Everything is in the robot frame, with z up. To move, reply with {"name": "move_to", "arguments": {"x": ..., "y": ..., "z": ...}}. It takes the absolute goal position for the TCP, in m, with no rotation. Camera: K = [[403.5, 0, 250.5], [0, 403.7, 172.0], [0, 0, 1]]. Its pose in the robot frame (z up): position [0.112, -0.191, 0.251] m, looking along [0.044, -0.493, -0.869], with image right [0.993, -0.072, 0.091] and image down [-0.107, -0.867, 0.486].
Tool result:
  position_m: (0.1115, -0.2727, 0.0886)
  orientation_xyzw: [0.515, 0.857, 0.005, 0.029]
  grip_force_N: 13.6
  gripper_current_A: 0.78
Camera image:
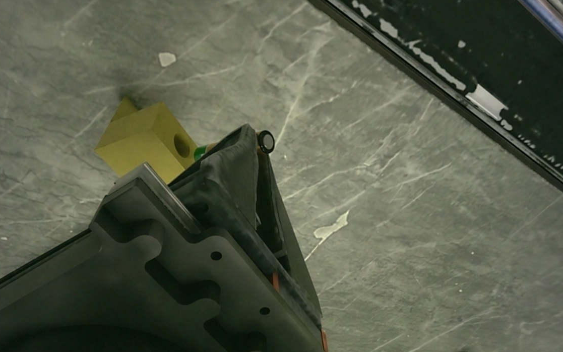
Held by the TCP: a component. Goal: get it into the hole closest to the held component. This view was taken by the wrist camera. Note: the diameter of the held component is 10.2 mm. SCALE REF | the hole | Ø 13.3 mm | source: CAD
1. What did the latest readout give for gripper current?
0.78 A

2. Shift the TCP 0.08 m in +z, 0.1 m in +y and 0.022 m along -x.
{"name": "move_to", "arguments": {"x": 0.0895, "y": -0.1727, "z": 0.1686}}
